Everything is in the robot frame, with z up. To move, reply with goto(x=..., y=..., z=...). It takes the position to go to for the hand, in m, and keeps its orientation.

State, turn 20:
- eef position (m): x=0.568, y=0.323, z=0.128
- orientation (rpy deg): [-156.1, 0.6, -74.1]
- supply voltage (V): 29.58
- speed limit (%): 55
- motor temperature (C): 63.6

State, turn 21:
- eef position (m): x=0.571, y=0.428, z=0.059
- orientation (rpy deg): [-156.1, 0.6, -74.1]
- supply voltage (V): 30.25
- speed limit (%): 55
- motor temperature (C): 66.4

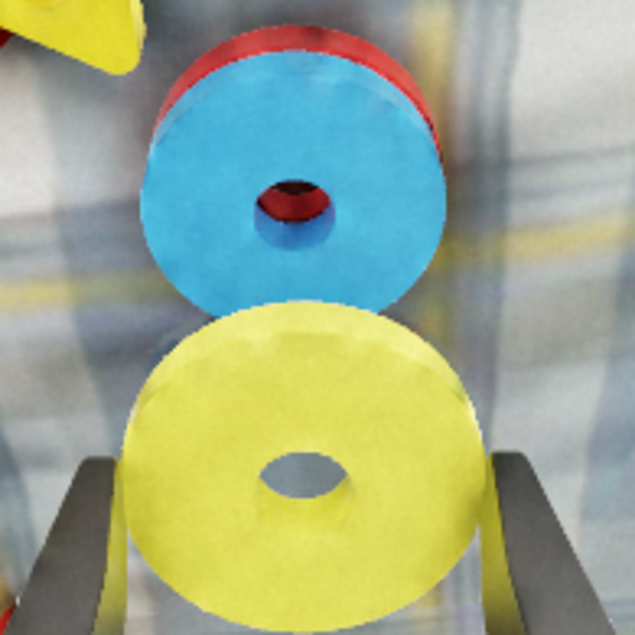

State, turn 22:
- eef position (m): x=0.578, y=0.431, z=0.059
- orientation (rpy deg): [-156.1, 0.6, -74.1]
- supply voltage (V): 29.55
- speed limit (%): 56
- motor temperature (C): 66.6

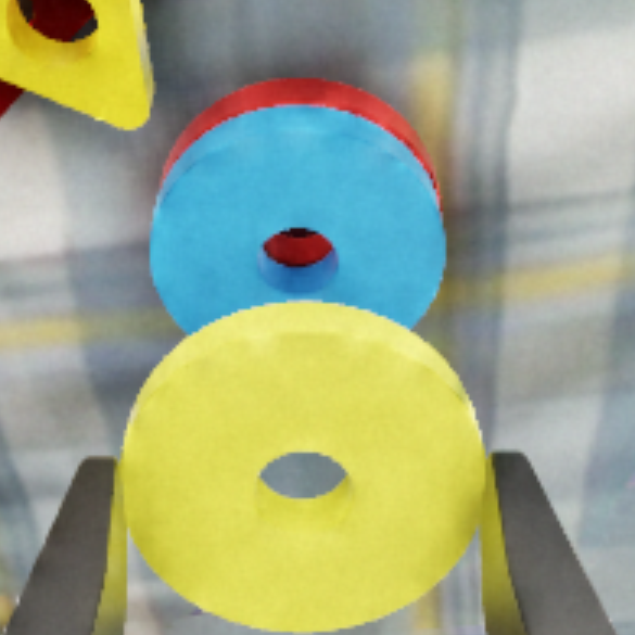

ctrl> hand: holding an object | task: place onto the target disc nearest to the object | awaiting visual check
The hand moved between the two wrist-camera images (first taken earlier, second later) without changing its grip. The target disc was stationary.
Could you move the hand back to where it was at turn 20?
goto(x=0.568, y=0.323, z=0.128)
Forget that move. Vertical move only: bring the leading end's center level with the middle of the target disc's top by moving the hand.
goto(x=0.578, y=0.431, z=0.021)
